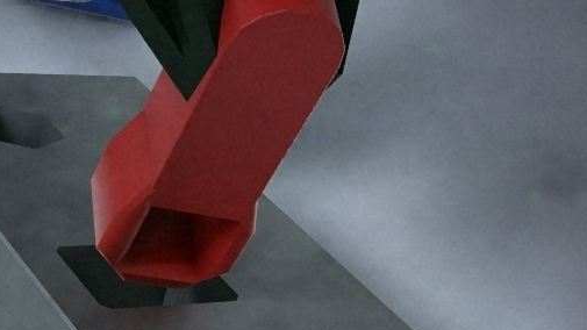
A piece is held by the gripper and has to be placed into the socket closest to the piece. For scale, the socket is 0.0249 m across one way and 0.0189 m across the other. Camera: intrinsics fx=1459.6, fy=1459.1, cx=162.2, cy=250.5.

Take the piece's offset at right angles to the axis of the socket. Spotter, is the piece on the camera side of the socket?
No
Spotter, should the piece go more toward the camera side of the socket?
Yes
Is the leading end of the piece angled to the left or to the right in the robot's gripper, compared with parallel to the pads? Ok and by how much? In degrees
0 degrees
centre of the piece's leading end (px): x=147, y=249
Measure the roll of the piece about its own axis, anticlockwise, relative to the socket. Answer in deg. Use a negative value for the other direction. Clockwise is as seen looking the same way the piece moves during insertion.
-16
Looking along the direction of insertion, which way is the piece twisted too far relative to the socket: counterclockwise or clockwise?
clockwise
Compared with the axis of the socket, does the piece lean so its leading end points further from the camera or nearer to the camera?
further
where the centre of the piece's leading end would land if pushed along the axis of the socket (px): x=142, y=266
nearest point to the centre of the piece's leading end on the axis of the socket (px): x=151, y=256
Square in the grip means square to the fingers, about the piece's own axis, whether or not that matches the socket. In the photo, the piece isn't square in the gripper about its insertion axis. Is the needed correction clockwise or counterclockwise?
Counterclockwise
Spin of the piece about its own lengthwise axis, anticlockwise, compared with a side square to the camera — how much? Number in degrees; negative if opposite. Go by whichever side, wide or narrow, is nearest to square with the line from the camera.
+26
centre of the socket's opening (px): x=147, y=273
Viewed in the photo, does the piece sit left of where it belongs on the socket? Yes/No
Yes
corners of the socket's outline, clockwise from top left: x=52, y=246, x=186, y=241, x=243, y=300, x=103, y=309
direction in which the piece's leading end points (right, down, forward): [-0.34, 0.61, 0.71]
